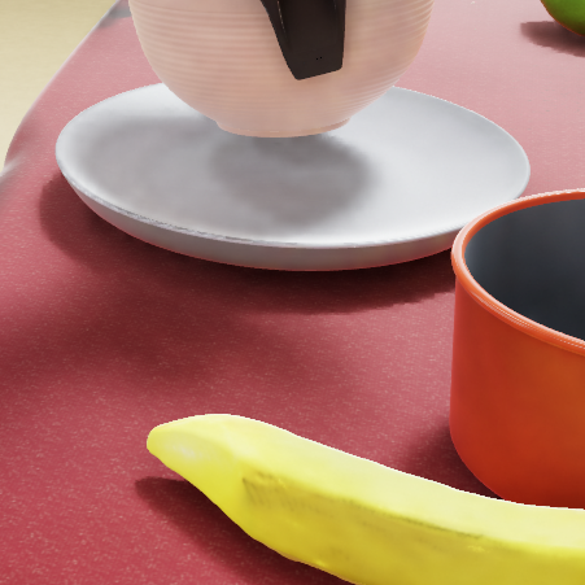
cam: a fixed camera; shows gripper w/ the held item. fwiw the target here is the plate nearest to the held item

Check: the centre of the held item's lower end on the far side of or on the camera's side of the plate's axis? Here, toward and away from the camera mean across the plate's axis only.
far side
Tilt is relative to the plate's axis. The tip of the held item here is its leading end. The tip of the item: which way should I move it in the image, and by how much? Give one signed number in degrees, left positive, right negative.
5.8°
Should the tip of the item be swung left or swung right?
It should be swung left.
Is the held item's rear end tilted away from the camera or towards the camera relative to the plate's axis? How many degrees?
5.6 degrees away
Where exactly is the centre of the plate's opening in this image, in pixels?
(289, 149)
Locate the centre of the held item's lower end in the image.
(284, 121)
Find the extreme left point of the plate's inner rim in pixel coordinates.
(63, 137)
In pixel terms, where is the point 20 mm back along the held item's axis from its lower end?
(282, 80)
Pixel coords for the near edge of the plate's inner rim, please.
(284, 241)
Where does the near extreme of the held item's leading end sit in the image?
(282, 138)
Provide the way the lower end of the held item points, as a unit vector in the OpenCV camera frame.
[0.08, 0.94, 0.34]
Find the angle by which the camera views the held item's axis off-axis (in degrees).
75.7
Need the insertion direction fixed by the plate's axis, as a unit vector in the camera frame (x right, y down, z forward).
[-0.01, 0.90, 0.44]
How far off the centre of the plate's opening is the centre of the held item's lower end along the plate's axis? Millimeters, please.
4.2 mm
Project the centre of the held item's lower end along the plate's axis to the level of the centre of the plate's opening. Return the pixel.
(283, 129)
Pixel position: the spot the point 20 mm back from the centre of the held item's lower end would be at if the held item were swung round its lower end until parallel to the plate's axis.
(286, 81)
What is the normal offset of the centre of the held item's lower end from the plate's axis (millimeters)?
26.5
